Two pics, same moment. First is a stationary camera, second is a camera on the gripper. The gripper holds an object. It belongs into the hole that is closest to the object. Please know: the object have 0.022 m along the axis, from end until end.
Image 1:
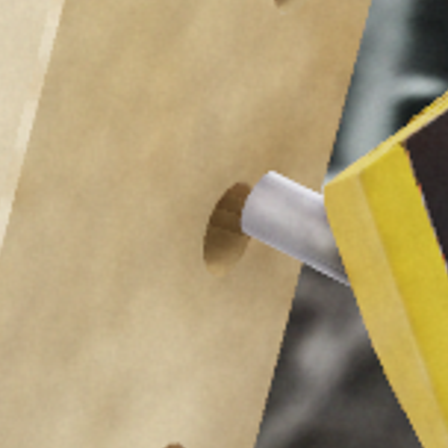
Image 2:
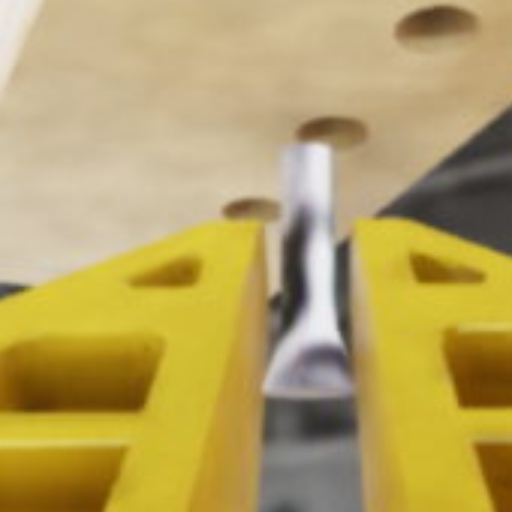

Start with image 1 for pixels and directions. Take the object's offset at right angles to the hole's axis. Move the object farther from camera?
Yes
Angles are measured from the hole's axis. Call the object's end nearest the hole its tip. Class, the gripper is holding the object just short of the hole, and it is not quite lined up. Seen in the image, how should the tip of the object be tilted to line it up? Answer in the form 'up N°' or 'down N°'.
down 7°
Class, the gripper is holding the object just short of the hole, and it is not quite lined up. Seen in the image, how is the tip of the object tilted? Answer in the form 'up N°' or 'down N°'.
up 7°
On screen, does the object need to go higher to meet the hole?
No
